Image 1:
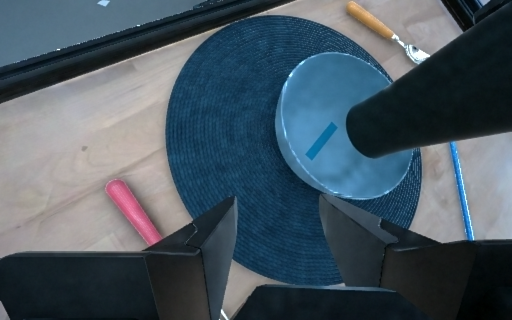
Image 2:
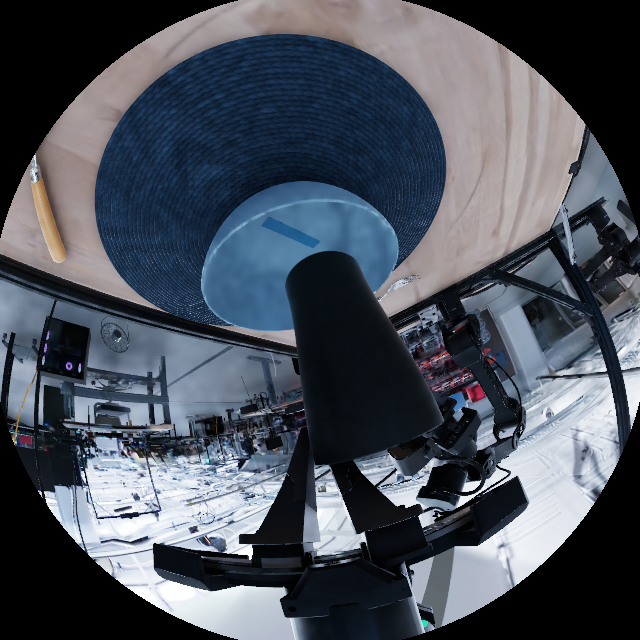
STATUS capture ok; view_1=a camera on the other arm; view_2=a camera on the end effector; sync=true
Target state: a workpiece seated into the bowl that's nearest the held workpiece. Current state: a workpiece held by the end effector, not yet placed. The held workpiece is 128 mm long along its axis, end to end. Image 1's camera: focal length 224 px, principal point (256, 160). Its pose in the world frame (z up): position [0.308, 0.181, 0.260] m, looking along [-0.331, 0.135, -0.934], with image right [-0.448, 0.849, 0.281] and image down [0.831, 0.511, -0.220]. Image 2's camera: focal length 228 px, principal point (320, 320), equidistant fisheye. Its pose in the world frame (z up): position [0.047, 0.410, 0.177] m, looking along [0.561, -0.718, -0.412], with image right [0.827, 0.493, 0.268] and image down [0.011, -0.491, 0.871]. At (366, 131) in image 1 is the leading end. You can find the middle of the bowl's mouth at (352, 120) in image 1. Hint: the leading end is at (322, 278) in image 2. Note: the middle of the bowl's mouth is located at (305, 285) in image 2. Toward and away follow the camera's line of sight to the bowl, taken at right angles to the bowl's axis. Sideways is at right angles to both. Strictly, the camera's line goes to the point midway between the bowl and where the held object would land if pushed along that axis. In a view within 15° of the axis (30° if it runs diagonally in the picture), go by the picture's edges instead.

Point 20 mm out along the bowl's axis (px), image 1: (366, 113)
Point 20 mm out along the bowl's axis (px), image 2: (311, 305)
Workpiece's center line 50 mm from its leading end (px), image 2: (341, 331)
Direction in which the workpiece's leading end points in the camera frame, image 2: [-0.25, -0.81, 0.52]
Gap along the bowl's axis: 4.6 mm
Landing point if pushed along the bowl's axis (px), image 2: (321, 274)
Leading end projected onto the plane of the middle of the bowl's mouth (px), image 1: (363, 132)
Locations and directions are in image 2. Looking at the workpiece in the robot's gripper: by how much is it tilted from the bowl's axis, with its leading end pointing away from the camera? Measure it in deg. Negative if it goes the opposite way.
7.2
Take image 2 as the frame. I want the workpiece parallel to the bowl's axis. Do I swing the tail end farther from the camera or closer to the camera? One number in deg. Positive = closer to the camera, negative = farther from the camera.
-7.2
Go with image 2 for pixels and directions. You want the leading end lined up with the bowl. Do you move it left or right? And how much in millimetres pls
Left, 15.1 mm
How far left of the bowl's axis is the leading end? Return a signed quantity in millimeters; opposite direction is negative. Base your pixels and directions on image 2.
-15.1
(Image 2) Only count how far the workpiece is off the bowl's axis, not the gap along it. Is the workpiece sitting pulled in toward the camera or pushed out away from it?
Pulled in toward the camera, 8.6 mm.
